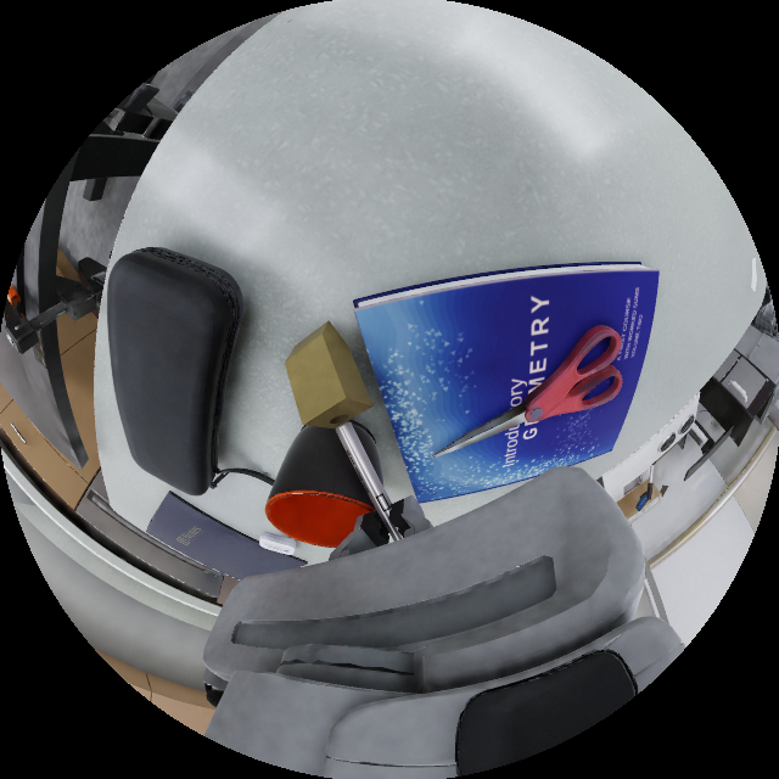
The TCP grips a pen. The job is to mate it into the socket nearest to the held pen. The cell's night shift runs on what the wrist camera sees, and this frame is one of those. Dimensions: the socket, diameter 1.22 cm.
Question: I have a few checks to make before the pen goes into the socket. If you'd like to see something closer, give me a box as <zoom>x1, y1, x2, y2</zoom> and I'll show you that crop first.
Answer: <zoom>280, 360, 410, 490</zoom>
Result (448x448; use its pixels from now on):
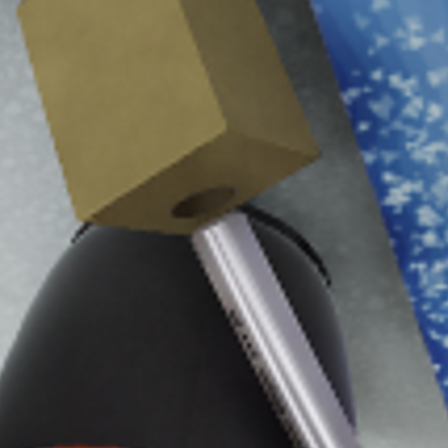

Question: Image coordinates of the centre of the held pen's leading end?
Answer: [215, 222]

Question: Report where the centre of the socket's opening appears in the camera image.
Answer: [203, 202]

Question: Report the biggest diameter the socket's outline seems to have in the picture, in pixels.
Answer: 68 px

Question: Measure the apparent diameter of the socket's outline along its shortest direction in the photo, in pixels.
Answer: 22 px

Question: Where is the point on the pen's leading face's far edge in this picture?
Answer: [216, 226]

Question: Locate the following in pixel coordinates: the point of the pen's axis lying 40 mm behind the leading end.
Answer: [314, 419]

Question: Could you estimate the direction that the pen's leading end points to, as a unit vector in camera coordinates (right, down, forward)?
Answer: [-0.45, -0.87, 0.18]

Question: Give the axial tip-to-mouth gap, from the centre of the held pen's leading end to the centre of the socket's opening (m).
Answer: 0.0028 m

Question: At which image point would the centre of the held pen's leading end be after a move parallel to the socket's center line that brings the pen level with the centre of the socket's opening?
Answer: [210, 208]

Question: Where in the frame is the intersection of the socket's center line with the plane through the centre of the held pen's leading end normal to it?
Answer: [208, 216]

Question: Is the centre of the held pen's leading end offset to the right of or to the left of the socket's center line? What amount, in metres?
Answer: Right, 0.0008 m

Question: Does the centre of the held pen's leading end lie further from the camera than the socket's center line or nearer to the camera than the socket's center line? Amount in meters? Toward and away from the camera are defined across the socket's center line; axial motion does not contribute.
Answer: Can't tell exactly from this view: probably between 0.0010 m nearer and 0.0090 m further. I'd look again from closer, or from another side.

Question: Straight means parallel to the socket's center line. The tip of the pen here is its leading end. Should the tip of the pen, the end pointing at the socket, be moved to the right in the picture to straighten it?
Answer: Yes

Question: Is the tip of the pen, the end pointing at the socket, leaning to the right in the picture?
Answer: No
